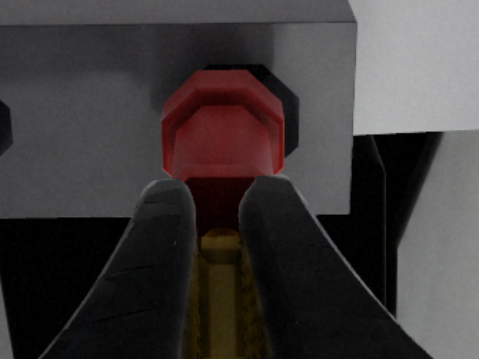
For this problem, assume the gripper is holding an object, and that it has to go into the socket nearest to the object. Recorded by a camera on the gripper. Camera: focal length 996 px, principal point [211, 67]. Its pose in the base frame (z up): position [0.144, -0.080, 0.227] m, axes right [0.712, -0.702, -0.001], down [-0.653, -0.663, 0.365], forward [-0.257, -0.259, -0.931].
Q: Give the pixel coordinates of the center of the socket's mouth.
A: [235, 123]
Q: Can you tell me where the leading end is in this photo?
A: [222, 122]
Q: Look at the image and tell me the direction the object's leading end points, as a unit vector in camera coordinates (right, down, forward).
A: [0.01, -0.33, 0.94]
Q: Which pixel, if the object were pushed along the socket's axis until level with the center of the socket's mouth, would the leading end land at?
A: [222, 108]
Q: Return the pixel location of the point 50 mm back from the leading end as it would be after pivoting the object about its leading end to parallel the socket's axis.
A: [226, 302]
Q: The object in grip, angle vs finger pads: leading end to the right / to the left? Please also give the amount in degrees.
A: right, 1 degree
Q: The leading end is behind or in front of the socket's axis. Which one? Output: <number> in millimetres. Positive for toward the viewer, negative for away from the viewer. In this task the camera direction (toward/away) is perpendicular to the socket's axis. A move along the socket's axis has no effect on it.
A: 2.9
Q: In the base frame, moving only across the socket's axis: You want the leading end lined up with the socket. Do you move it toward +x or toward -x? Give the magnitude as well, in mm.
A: -x, 0.4 mm
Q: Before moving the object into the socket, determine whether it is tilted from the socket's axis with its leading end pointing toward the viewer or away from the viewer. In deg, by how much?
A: away, 2 degrees
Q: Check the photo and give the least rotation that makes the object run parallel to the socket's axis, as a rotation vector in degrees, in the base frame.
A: [2, -1, 0]
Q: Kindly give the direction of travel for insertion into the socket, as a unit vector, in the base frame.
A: [0.00, 0.00, -1.00]
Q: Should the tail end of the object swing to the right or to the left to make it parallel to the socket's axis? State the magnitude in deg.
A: right, 1 degree
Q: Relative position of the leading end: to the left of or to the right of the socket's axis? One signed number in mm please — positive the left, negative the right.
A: 2.1
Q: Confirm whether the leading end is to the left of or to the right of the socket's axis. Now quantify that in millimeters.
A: left, 2.1 mm
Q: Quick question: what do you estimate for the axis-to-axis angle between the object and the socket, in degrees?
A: 2 degrees
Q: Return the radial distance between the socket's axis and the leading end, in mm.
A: 3.6 mm
